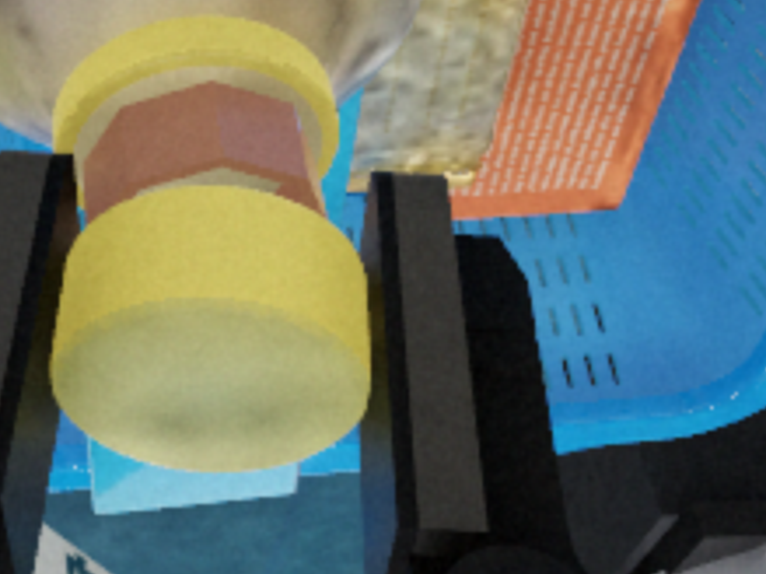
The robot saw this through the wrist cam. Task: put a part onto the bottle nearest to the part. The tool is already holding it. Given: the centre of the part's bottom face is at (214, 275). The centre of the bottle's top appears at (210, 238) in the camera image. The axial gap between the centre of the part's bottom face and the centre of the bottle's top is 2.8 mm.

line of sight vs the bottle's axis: 52.9°
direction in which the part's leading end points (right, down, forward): [0.05, -0.70, 0.71]
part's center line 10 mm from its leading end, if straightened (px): (227, 363)
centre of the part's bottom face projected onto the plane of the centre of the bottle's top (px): (211, 252)
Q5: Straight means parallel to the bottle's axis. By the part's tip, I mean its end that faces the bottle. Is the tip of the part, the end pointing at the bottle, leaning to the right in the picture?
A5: Yes
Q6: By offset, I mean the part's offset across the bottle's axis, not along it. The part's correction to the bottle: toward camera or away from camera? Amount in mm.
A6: Toward camera, 2.3 mm.
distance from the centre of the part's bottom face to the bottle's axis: 2.3 mm
